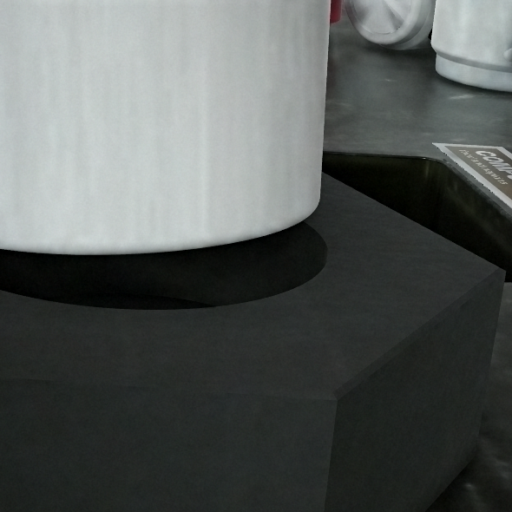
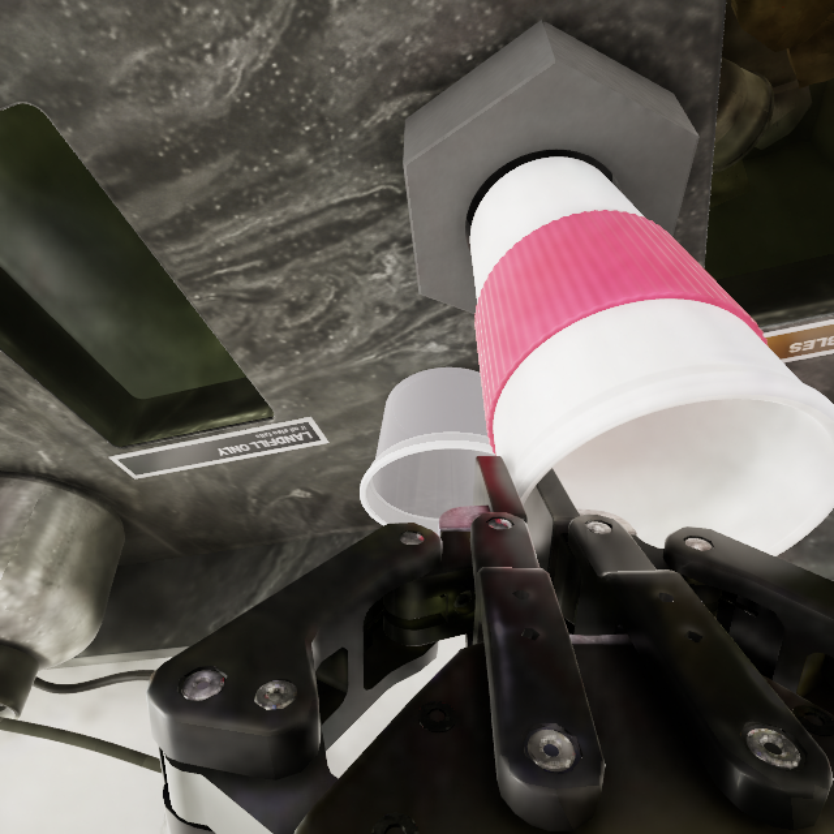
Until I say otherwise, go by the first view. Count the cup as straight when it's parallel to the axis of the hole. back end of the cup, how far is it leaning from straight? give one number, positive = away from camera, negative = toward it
+5°

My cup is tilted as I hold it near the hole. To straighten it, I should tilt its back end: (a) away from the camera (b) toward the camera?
b

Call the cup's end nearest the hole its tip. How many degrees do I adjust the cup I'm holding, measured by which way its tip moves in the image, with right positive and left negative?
-6°

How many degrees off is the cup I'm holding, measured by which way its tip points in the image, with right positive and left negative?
6°

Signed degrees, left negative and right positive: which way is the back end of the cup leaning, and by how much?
-6°
